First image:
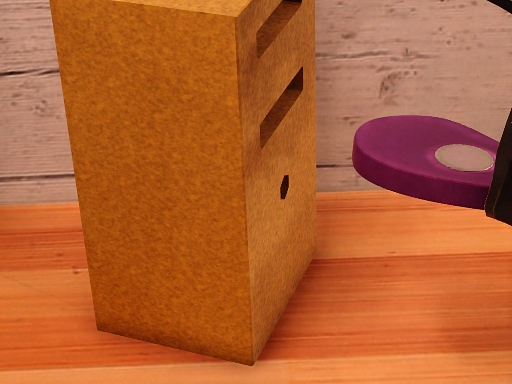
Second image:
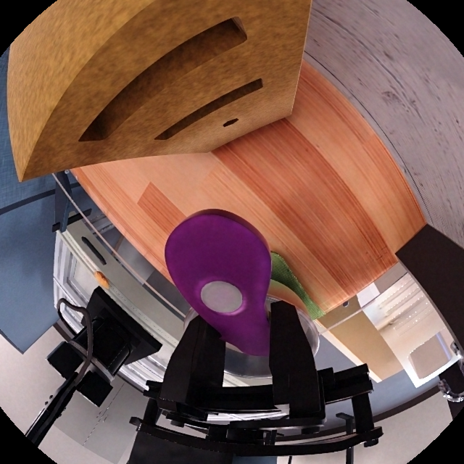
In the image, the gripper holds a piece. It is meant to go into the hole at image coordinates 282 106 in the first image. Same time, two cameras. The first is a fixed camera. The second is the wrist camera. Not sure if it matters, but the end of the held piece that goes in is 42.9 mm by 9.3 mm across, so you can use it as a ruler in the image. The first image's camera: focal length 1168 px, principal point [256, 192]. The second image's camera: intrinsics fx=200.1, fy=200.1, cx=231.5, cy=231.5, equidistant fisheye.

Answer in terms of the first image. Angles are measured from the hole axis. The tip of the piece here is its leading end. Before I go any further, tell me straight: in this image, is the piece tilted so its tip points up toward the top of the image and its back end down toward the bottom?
Yes
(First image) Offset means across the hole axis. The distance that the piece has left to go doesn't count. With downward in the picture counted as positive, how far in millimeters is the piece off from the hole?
+7.2 mm
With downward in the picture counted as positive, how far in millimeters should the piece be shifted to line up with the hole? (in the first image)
-7.2 mm
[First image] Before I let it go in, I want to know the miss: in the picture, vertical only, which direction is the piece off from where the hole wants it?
Down
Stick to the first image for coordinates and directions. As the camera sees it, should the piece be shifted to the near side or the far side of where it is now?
the far side
